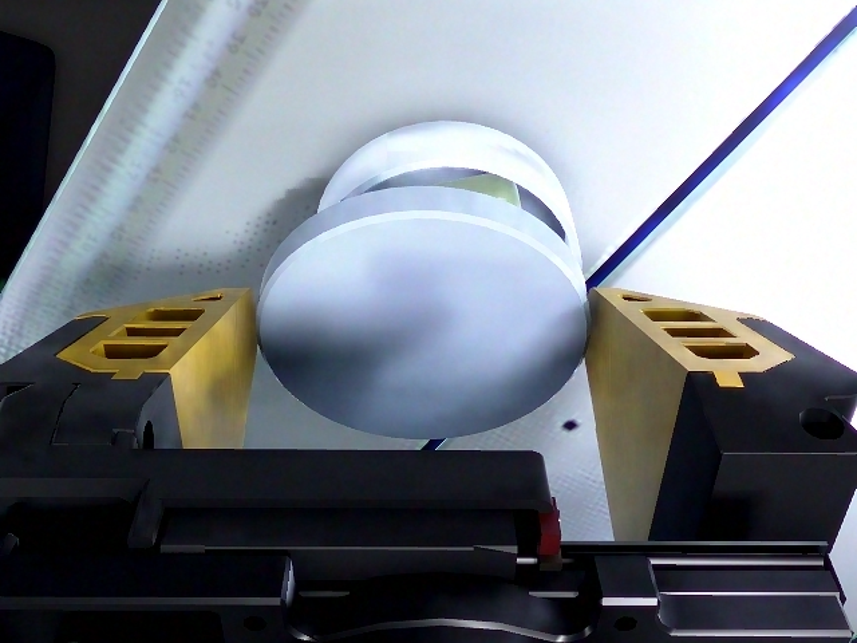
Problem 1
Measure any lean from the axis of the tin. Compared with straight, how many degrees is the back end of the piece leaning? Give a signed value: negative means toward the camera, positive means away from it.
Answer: +9.8°
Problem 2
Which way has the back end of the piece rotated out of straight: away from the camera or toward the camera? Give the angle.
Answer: Away from the camera, 9.8°
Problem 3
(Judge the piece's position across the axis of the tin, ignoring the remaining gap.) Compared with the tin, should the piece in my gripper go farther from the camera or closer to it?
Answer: It should go farther from the camera.
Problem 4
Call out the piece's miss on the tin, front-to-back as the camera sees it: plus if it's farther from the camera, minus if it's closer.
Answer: -9 mm
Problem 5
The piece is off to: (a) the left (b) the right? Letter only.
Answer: a
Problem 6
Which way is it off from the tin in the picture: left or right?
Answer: Left
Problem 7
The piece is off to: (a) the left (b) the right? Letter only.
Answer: a
